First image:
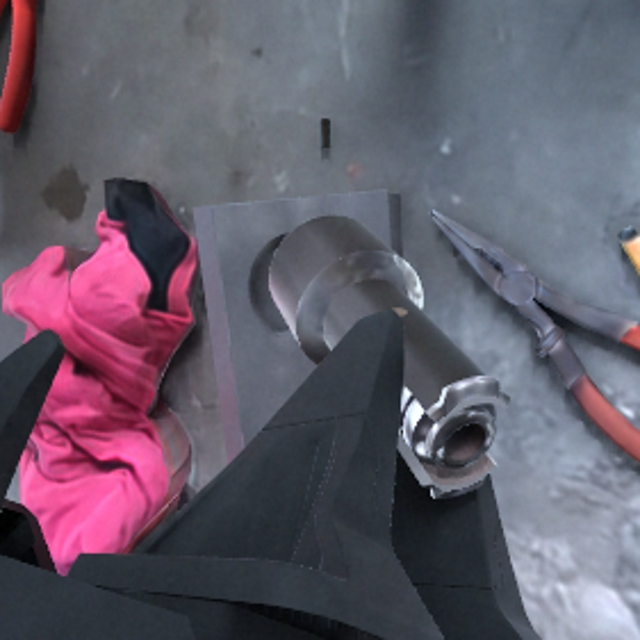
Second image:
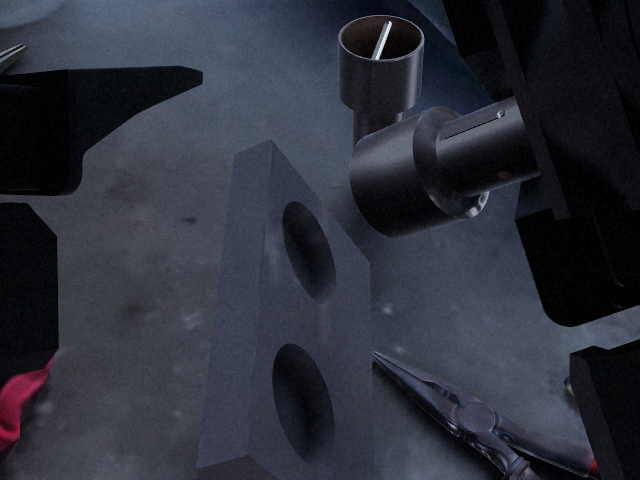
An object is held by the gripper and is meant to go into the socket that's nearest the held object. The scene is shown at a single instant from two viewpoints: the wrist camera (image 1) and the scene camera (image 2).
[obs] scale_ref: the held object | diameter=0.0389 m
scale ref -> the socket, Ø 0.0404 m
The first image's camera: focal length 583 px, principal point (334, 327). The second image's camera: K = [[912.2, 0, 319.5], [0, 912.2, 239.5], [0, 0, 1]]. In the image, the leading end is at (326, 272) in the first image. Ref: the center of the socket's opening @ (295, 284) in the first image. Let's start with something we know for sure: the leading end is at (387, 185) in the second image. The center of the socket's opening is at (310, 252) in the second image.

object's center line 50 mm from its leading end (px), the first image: (389, 349)
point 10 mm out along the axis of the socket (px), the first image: (309, 286)
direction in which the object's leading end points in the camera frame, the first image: [-0.33, -0.47, 0.82]
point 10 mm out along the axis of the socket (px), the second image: (333, 243)
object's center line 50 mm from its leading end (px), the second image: (499, 145)
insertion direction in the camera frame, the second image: [-0.87, 0.31, 0.38]
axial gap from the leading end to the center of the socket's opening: 37.4 mm
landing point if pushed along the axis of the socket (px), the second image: (297, 219)
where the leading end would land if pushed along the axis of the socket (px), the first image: (270, 266)
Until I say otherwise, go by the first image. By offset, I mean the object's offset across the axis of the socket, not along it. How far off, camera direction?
11.7 mm too close to the camera.
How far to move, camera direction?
11.7 mm away from the camera.
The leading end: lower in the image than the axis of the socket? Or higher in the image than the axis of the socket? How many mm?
higher, 5.8 mm
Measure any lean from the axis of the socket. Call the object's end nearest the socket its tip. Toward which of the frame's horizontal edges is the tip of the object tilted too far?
Toward the top edge
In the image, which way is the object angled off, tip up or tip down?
Tip up
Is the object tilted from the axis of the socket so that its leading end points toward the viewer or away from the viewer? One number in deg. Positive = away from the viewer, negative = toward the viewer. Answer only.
11.4
